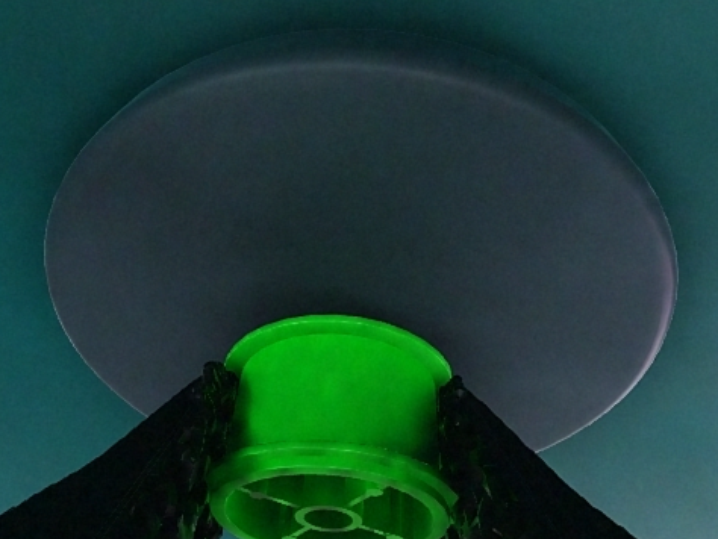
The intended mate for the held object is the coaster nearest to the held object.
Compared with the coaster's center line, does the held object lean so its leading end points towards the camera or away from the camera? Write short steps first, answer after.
If it were straight, the held object would be seen about 55° from end-on
It's seen about 58° from end-on
Its tail end leans 58 - 55 = 3° away from the camera, so its leading end points towards the camera
=> Towards
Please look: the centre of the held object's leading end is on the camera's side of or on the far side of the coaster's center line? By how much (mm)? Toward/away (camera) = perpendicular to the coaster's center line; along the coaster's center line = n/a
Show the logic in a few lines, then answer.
Leading end at (338, 375), coaster at (348, 347)
Gap along the axis ≈ 9.0 mm
Pushed straight on, it lands at (342, 329)
Its miss has a component of 17.3 px towards the camera
Scale that way ≈ 3.82 px/mm
Offset = 17.3 / 3.82 = 4.5 mm
=> Camera's side, 4.5 mm
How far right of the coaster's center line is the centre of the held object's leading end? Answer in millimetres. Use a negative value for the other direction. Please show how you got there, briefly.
Leading end at (338, 375), coaster at (348, 347)
Gap along the axis ≈ 9.0 mm
Pushed straight on, it lands at (342, 329)
Its miss has a component of 7.9 px left
Scale that way ≈ 6.08 px/mm
Offset = 7.9 / 6.08 = 1.3 mm
=> -1.3
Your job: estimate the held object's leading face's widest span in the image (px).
226 px
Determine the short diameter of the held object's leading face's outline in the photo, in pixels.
123 px
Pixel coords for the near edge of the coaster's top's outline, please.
(364, 152)
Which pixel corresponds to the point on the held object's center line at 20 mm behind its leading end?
(329, 506)
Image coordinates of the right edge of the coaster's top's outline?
(588, 367)
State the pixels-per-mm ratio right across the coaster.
6.0
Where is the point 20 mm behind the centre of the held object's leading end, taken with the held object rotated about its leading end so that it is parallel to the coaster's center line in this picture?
(327, 503)
